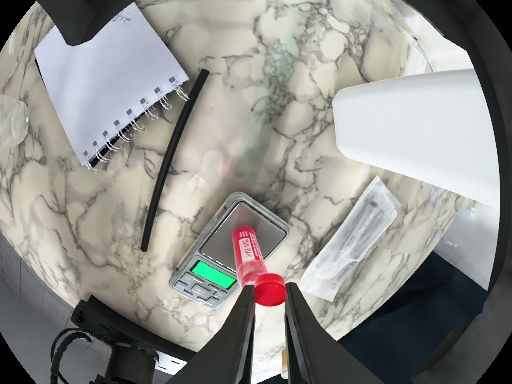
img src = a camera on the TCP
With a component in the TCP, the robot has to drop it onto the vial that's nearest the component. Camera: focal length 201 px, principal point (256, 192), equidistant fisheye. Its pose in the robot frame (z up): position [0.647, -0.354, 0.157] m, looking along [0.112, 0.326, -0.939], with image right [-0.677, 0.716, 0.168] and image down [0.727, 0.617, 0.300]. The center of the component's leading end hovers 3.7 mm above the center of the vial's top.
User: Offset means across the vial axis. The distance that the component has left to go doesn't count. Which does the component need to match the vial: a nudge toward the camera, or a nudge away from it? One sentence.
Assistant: It needs a nudge away from the camera.
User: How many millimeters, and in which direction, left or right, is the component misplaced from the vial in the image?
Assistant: 8 mm, right
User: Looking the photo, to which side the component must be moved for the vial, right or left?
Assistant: Left
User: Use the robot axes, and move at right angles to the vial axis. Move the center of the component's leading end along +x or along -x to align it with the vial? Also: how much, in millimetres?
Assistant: 9 mm +x
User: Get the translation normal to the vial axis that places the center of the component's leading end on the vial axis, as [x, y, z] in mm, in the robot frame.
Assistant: [9.2, -0.5, 0.0]
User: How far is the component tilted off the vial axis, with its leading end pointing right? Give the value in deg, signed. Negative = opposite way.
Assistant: 12
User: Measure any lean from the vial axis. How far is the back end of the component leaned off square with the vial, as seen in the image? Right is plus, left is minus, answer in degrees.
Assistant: -12°
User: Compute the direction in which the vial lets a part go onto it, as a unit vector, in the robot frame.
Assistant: [0.00, 0.00, -1.00]
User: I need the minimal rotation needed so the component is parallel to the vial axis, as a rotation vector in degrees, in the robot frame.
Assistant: [-9, -9, 0]
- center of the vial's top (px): (256, 288)
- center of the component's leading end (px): (269, 283)
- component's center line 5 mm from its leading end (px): (270, 290)
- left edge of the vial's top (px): (242, 292)
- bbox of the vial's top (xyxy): [241, 278, 269, 298]
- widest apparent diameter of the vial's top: 28 px
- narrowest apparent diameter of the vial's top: 19 px
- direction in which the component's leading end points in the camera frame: [0.05, -0.31, 0.95]
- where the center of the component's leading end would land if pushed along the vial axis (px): (268, 279)
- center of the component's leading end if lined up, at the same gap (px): (257, 293)
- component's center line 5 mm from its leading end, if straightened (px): (272, 290)
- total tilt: 12 deg
